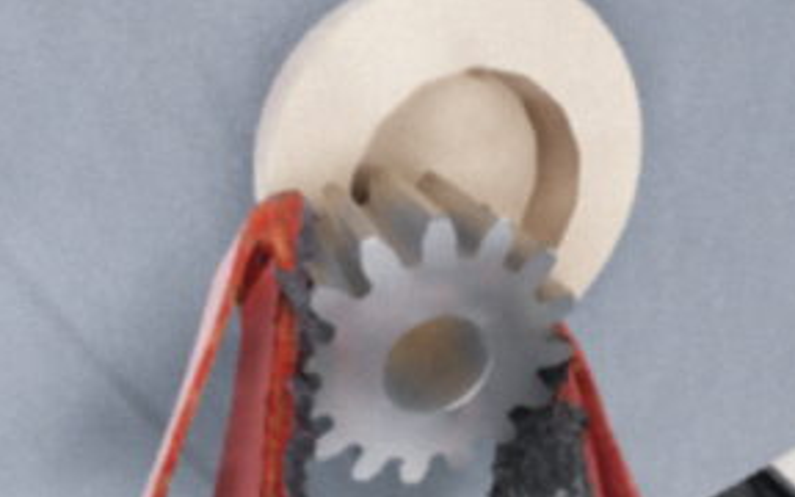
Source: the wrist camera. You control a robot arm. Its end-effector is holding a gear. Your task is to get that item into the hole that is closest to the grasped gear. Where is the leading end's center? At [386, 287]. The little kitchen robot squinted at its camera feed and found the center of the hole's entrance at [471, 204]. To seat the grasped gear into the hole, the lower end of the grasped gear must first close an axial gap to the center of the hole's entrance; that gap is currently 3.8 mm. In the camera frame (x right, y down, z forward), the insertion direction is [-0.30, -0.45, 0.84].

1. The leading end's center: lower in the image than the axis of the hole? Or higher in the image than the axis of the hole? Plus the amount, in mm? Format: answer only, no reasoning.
Lower, 12 mm
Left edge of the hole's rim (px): [348, 216]
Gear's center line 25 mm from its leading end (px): [438, 366]
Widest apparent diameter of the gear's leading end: 243 px
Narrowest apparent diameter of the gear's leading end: 211 px
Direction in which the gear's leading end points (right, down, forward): [-0.28, -0.46, 0.84]
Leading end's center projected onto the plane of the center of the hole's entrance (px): [380, 278]
